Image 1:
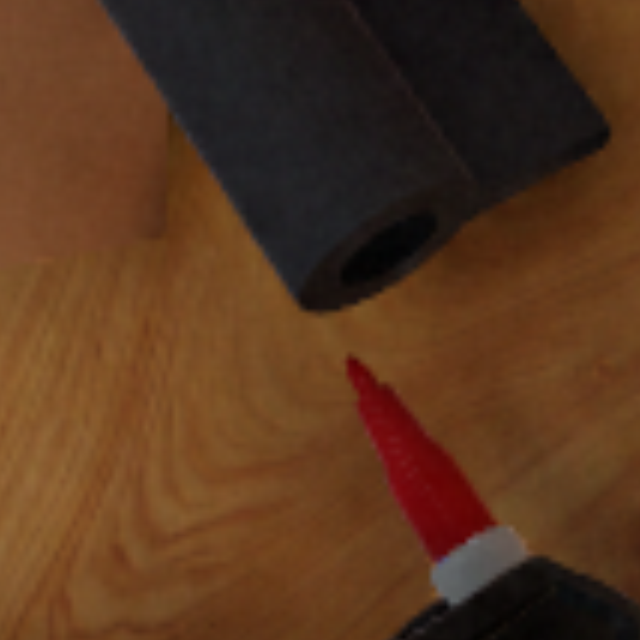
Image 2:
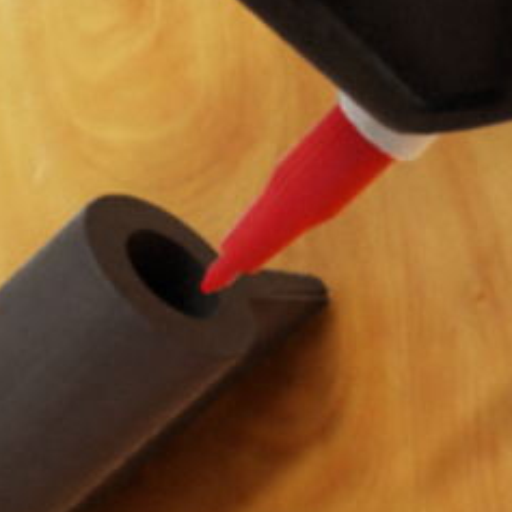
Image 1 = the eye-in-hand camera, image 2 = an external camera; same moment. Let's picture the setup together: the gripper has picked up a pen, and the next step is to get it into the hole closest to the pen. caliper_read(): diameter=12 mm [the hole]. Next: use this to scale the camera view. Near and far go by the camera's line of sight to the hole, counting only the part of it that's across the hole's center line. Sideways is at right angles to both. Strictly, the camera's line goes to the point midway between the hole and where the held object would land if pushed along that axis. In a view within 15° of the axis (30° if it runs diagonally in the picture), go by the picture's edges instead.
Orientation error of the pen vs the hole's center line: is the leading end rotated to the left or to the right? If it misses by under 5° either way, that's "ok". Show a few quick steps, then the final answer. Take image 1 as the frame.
Leading end at (348, 357)
20 mm back along its center line: (448, 516)
If it were straight, that would be at (451, 515)
The difference has a component of 2.8 px to the left
At about 9.85 px/mm, that's 2.8 / 9.85 = 0.3 mm
Its rear end leans asin(0.3 / 20) = 1° that way, so its leading end points to the right
So: ok
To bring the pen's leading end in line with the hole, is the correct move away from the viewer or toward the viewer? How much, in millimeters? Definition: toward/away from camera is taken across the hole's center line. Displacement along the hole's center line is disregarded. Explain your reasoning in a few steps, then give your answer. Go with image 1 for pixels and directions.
Image 1: leading end at (348, 357), hole at (389, 249)
Image 2: leading end at (204, 289), hole at (174, 273)
Let g be the gap along the axis, d the offset away from image 1's camera, and s the offset to the right in image 1
s ≈ -9.7 mm
In image 1 it looks 6.9 mm out along the axis: 0.95 g + 0.32 d + 0.01 s = 6.9
In image 2 it looks 3.1 mm across the axis (down is positive): 1.0 d + 0.08 s = 3.1
Solving: g = 6.1 mm, d = 3.9 mm
So: 3.9 mm toward
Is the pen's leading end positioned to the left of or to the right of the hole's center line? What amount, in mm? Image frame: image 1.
9.7 mm left
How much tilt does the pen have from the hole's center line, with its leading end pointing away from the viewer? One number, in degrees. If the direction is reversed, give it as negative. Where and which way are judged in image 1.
2
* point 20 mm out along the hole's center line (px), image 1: (495, 407)
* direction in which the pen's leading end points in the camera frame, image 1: [-0.50, -0.82, 0.27]
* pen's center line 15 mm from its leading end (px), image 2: (308, 188)
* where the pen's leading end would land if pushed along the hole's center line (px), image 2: (161, 328)
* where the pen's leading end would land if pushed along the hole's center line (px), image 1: (318, 311)
